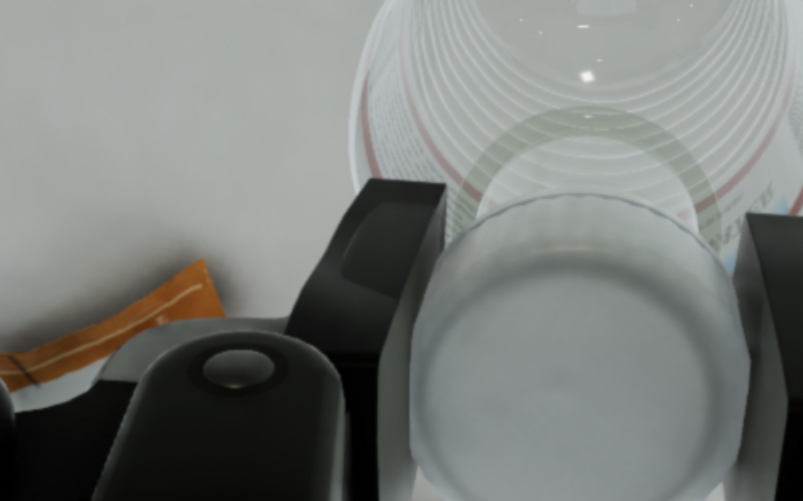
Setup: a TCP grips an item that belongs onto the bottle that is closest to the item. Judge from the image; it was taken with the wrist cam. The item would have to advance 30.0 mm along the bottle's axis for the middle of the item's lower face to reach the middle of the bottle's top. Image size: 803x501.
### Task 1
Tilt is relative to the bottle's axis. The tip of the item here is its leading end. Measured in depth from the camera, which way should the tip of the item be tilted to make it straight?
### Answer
Toward the camera
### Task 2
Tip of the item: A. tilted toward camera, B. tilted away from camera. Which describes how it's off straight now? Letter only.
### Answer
B
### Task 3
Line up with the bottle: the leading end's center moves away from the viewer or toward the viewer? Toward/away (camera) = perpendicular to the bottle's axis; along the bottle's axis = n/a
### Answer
Away
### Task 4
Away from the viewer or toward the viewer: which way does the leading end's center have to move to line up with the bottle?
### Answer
Away
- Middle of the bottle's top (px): x=585, y=242
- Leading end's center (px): x=577, y=339
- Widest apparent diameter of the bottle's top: 272 px
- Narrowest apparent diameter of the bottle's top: 252 px
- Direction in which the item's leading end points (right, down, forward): [0.05, -0.36, 0.93]
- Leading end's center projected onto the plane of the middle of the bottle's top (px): x=585, y=216
